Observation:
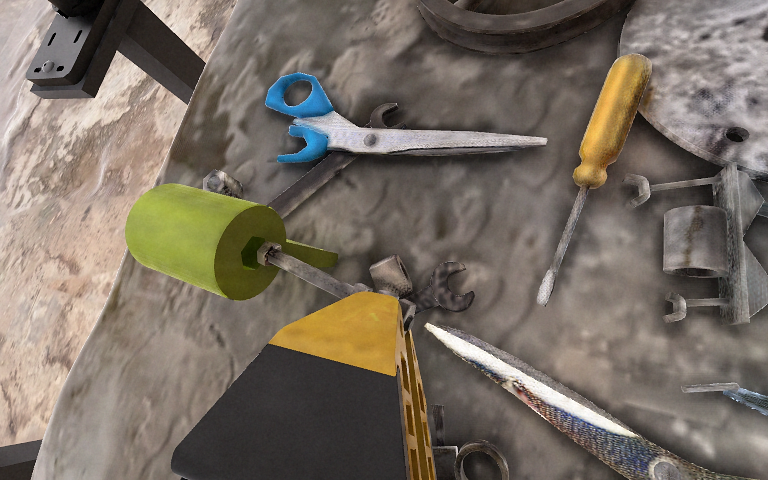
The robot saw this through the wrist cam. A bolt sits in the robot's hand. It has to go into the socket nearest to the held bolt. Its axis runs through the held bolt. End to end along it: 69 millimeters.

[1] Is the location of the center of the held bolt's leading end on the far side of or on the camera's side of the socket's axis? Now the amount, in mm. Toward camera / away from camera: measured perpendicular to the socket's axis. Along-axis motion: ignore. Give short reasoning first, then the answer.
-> Leading end at [266, 252], socket at [254, 253]
Gap along the axis ≈ 2.7 mm
Pushed straight in, it lands at [261, 250]
Its miss has a component of 5.4 px away from the camera
Scale that way ≈ 1.62 px/mm
Offset = 5.4 / 1.62 = 3.3 mm
Answer: far side, 3.3 mm

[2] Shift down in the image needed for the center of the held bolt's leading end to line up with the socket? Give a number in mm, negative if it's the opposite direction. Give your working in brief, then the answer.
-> Leading end at [266, 252], socket at [254, 253]
Gap along the axis ≈ 2.7 mm
Pushed straight in, it lands at [261, 250]
Its miss has a component of 4.8 px up in the image
Scale that way ≈ 2.42 px/mm
Offset = 4.8 / 2.42 = 2.0 mm
Answer: +2.0

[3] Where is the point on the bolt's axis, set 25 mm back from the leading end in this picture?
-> [312, 275]
